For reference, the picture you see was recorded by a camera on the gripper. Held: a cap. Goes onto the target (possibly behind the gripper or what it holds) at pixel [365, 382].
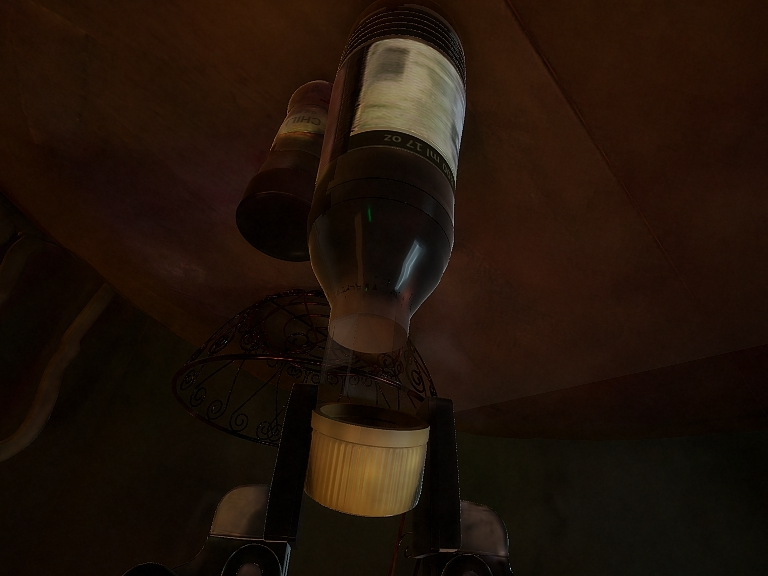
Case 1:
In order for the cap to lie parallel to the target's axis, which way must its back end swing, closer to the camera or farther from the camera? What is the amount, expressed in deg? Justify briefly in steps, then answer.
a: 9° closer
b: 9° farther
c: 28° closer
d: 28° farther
If it were straight, the cap would be seen about 72° from end-on
It's seen about 100° from end-on
Its back end leans 100 - 72 = 28° farther from the camera, so its leading end points closer to the camera
Final answer: c
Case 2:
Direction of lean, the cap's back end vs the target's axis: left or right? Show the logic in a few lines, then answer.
Leading end at x=371, y=414
20 mm back along its center line: x=360, y=490
If it were straight, that would be at x=362, y=494
The difference has a component of 2.2 px left
At about 3.84 px/mm, that's 2.2 / 3.84 = 0.6 mm
Its back end leans asin(0.6 / 20) = 2° that way, so its leading end points right
Final answer: Left
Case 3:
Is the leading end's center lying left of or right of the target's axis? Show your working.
Leading end at x=371, y=414, target at x=365, y=382
Gap along the axis ≈ 9.1 mm
Pushed straight on, it lands at x=374, y=383
Its miss has a component of 8.9 px right
Scale that way ≈ 3.42 px/mm
Offset = 8.9 / 3.42 = 2.6 mm
Final answer: Right
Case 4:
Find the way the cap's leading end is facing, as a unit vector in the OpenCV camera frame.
[0.14, -0.98, 0.14]
